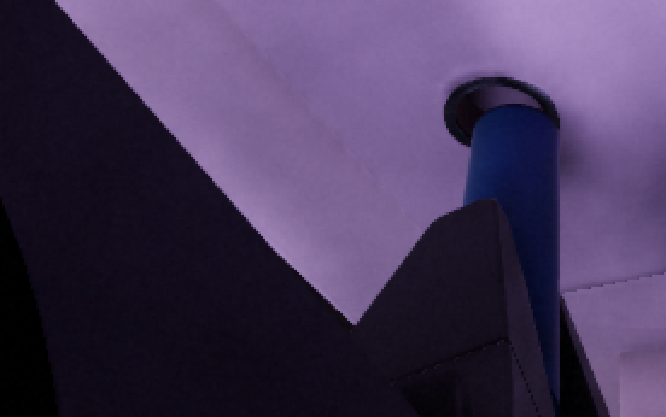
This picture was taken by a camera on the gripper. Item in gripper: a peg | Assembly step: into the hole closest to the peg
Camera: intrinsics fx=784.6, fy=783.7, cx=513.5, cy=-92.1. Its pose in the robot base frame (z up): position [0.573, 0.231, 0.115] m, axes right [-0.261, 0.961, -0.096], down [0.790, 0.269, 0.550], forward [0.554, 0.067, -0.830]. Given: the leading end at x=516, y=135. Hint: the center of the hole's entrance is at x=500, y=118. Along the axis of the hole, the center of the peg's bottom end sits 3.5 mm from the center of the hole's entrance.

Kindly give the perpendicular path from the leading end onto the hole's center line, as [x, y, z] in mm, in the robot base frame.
[0.6, -3.2, 0.0]

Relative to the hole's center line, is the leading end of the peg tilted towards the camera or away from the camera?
away

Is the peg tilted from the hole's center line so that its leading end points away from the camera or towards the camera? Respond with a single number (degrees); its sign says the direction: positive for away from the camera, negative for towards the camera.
7

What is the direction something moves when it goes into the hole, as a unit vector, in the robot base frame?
[0.00, 0.00, -1.00]

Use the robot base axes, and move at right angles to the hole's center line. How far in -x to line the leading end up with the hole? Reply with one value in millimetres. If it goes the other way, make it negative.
-1

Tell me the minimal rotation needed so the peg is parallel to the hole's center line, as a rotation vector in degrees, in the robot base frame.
[0, 8, 0]
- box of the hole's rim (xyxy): [455, 85, 545, 149]
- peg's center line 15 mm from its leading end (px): x=511, y=199
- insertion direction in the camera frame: [0.10, -0.55, 0.83]
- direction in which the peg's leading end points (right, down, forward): [0.05, -0.44, 0.90]
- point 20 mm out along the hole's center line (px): x=487, y=212
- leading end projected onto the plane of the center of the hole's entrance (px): x=517, y=120
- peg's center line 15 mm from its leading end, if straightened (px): x=507, y=206
